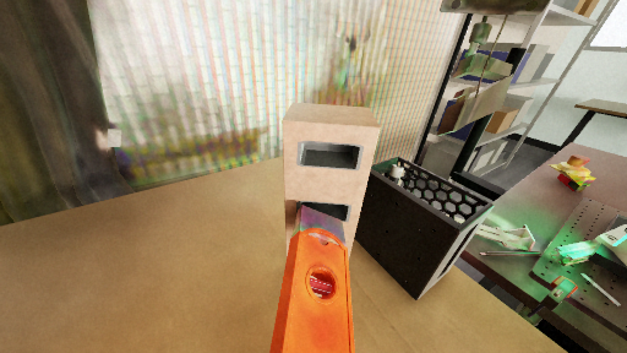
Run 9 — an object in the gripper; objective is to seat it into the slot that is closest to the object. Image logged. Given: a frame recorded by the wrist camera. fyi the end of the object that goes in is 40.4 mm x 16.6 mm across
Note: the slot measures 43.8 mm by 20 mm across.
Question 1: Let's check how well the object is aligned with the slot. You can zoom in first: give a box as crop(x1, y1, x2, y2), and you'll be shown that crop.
crop(200, 113, 440, 353)
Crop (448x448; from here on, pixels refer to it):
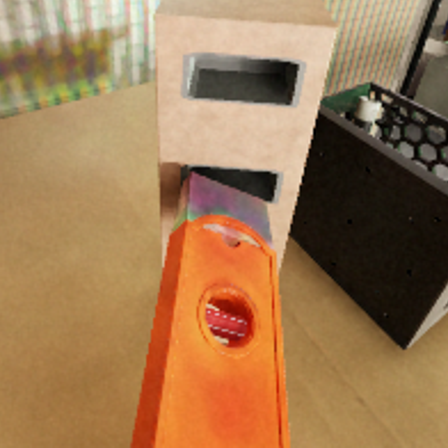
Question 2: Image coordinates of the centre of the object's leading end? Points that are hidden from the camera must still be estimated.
(225, 189)
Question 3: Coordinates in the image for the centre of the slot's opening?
(230, 184)
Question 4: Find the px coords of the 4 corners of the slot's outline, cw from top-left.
(186, 165), (278, 172), (272, 202), (185, 195)
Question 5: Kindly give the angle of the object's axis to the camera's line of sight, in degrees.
48
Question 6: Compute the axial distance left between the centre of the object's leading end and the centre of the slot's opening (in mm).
6
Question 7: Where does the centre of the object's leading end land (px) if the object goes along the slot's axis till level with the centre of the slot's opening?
(225, 181)
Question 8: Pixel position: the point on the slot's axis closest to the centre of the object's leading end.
(230, 192)
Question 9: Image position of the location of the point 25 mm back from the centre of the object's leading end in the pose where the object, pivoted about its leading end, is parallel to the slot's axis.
(223, 231)
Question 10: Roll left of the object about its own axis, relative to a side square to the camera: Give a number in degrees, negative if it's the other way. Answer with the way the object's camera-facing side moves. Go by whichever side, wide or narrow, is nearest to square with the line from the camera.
-27
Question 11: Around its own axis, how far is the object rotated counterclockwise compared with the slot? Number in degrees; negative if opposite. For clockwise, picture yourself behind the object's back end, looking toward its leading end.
-25
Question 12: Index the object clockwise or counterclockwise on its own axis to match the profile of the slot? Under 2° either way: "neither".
Counterclockwise
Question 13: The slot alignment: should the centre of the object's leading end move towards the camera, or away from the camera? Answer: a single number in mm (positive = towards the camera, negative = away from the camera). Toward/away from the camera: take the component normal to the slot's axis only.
-2
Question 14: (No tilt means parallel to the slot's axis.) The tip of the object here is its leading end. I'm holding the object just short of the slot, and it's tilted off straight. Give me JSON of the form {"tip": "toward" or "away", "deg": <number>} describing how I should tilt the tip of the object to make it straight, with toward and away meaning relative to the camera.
{"tip": "away", "deg": 5}
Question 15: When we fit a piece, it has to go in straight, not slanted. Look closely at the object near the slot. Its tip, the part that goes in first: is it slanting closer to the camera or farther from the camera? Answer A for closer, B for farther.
A
